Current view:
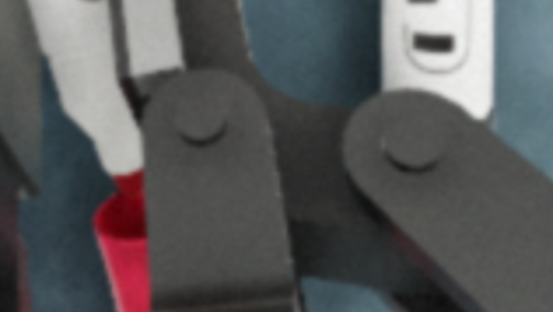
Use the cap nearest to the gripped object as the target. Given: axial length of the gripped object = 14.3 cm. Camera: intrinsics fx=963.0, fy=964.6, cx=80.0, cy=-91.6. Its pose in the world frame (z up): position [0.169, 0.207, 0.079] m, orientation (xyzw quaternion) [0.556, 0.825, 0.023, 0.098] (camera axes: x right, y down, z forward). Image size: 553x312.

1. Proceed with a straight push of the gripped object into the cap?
Yes. It's lined up and straight, so push it straight in.
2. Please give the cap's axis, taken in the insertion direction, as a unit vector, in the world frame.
[0.80, 0.57, -0.16]
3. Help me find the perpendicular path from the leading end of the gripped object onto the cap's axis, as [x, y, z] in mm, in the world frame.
[-0.2, -0.2, -1.9]
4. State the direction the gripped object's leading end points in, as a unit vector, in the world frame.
[0.81, 0.56, -0.17]
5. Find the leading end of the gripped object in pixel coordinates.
(134, 197)
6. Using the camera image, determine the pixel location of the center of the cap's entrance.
(141, 211)
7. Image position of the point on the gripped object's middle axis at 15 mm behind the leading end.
(110, 106)
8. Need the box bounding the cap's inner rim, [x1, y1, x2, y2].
[98, 185, 184, 240]
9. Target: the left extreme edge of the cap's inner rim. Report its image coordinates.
(98, 224)
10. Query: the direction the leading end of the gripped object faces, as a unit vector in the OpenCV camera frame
[0.24, 0.93, 0.28]
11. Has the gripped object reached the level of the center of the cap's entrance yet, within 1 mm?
No
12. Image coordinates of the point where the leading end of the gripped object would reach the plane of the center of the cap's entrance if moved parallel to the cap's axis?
(141, 219)
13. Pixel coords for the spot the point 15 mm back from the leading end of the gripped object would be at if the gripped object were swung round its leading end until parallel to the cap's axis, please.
(108, 106)
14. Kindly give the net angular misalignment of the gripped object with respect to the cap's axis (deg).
1
